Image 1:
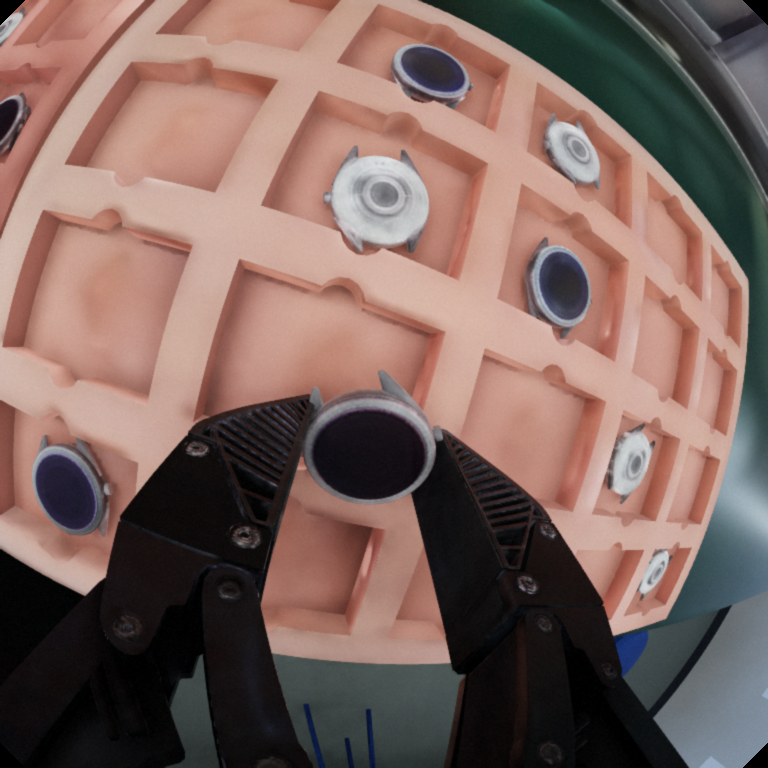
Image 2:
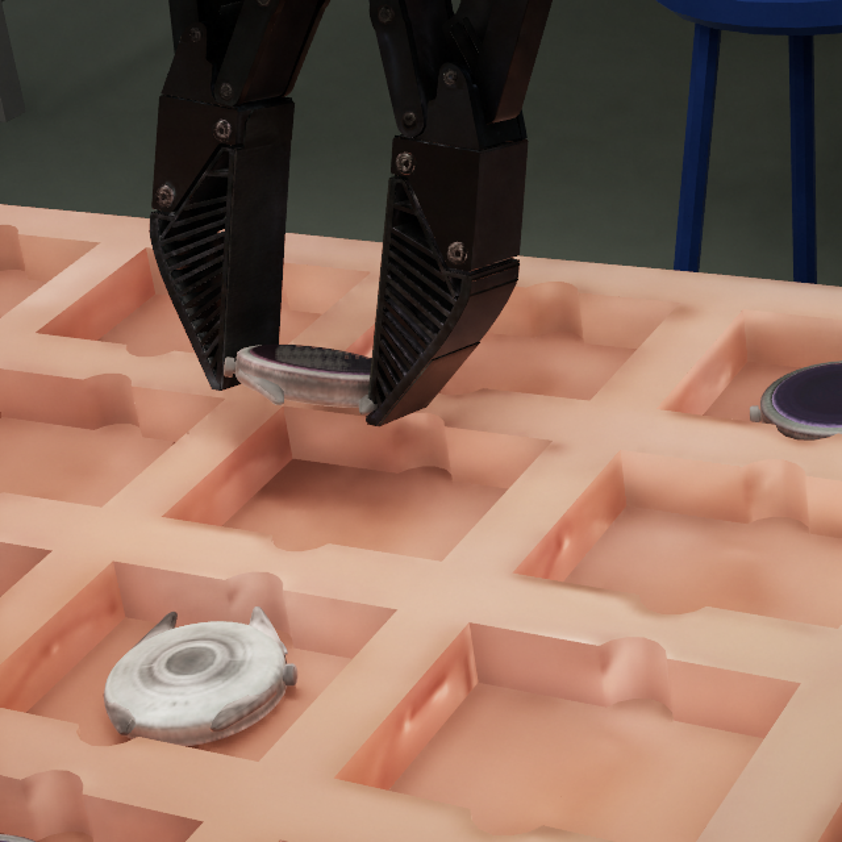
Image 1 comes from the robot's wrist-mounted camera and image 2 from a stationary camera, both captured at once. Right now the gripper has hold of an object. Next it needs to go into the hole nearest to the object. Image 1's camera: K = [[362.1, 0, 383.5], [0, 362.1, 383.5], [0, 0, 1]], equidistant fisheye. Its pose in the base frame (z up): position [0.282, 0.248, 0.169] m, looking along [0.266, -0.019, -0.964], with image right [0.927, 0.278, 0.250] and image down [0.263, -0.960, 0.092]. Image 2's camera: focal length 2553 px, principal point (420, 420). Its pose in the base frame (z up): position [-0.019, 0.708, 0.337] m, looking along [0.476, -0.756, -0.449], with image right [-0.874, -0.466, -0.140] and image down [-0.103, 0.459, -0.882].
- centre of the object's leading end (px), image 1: (369, 440)
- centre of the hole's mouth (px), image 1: (321, 375)
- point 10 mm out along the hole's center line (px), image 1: (324, 377)
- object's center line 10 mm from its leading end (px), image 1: (369, 458)
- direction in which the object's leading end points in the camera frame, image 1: [-0.03, -0.42, 0.91]
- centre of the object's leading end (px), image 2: (314, 397)
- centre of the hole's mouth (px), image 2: (358, 480)
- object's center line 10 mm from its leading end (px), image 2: (319, 359)
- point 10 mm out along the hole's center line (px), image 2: (352, 445)
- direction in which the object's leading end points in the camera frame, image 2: [-0.14, 0.97, 0.18]
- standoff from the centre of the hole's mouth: 12.7 mm
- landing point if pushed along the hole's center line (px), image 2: (322, 441)
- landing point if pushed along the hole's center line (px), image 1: (361, 432)

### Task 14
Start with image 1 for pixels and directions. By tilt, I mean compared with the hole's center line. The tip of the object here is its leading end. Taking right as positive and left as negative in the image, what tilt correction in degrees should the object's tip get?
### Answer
-12°

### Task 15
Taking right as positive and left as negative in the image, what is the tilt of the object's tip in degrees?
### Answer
12°

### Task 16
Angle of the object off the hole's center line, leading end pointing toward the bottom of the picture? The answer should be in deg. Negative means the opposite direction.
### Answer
-19

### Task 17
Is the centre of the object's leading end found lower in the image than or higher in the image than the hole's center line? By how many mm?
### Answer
21.2 mm lower

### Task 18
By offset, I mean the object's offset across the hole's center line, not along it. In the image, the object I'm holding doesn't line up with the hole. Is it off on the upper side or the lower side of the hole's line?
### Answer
lower

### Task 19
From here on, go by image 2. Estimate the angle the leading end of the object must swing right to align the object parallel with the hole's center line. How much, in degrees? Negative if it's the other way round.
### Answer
17

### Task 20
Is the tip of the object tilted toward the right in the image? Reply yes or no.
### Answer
no
